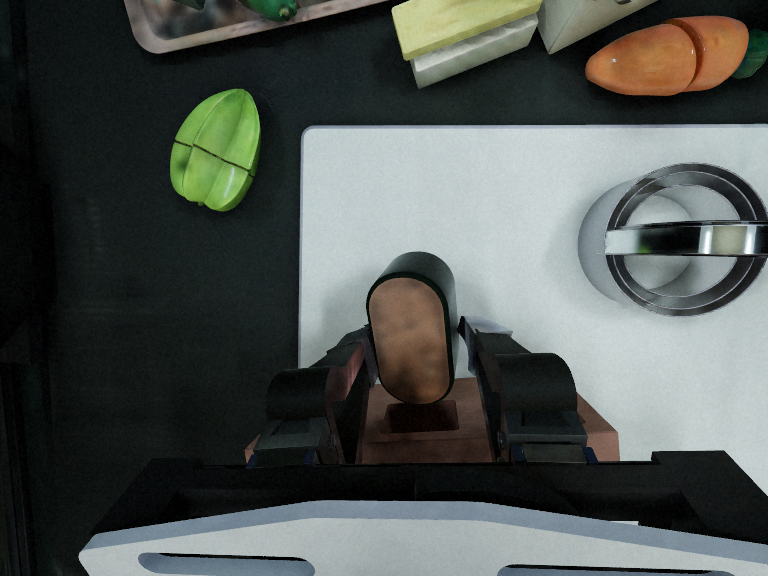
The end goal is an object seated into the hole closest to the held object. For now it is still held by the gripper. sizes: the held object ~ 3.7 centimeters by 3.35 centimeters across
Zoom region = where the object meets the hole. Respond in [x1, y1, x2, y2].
[270, 200, 550, 480]
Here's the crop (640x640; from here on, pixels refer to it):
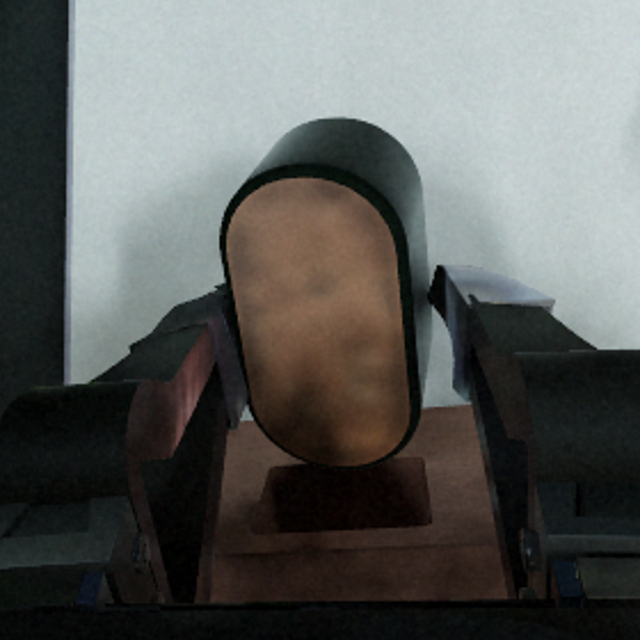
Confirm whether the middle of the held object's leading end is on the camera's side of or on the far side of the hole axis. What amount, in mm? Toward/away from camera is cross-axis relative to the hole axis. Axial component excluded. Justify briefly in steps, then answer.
Leading end at (351, 424), hole at (343, 492)
Gap along the axis ≈ 16.0 mm
Pushed straight in, it lands at (359, 491)
Its miss has a component of 0.2 px towards the camera
Scale that way ≈ 1.93 px/mm
Offset = 0.2 / 1.93 = 0.1 mm
So: Camera's side, 0.1 mm
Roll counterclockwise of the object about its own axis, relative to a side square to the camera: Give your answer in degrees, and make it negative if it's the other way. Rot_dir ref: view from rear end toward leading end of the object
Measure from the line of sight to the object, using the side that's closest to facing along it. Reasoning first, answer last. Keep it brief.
Across its leading end, its midline runs from (318, 422) to (385, 426)
Square to the camera, that would run from (317, 427) to (385, 421)
So it's rolled about 14° clockwise
So: -14
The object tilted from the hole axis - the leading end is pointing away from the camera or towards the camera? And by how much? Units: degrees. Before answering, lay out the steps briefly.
If it were straight, the object would be seen about 69° from end-on
It's seen about 54° from end-on
Its rear end leans 69 - 54 = 15° towards the camera, so its leading end points away from the camera
So: Away, 15°
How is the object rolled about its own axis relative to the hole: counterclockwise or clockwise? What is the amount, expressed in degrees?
Clockwise, 10°
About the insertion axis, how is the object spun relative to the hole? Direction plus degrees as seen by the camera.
CW 10°
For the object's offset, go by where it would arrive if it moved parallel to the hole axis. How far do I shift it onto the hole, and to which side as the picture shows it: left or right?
3.7 mm to the left
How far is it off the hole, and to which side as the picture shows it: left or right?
3.7 mm to the right
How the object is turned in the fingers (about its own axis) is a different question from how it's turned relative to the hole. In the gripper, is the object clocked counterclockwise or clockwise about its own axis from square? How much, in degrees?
Clockwise, 10°
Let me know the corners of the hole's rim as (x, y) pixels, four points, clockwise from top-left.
(270, 466), (423, 456), (433, 525), (249, 535)
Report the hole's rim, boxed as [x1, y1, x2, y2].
[249, 456, 433, 535]
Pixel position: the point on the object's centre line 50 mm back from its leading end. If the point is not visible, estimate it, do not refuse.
(326, 224)
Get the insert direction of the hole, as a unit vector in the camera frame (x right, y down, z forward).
[0.12, 0.99, 0.08]
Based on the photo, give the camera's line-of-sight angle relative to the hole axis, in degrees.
65°
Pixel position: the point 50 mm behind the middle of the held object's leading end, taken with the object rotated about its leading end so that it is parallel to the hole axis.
(325, 208)
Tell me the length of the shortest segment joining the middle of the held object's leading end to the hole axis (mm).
3.7 mm
